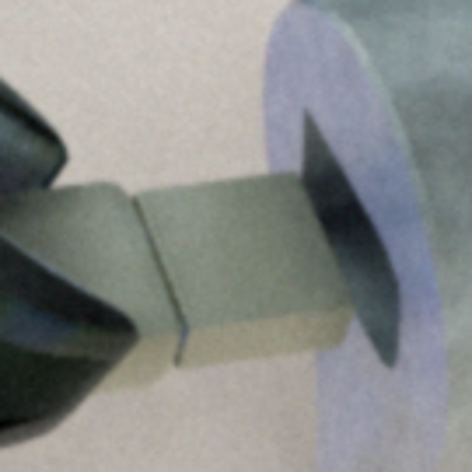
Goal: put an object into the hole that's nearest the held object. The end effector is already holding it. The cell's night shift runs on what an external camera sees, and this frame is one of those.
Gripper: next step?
Swing the object's rear end 6° toward the bottom of the picture and 6° further from the camera, pivoting on its leading end. Twist it 8° anticlockwise, as seen from its rear end. Then slide it straight in.
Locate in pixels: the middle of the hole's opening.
(349, 243)
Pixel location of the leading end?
(321, 257)
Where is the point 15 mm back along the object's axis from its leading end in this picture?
(109, 286)
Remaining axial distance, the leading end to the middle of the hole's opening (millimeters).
2.3 mm
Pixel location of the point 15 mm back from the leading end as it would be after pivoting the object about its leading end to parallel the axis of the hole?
(107, 310)
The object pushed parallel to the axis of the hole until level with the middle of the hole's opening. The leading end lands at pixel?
(354, 249)
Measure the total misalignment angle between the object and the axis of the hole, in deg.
8°
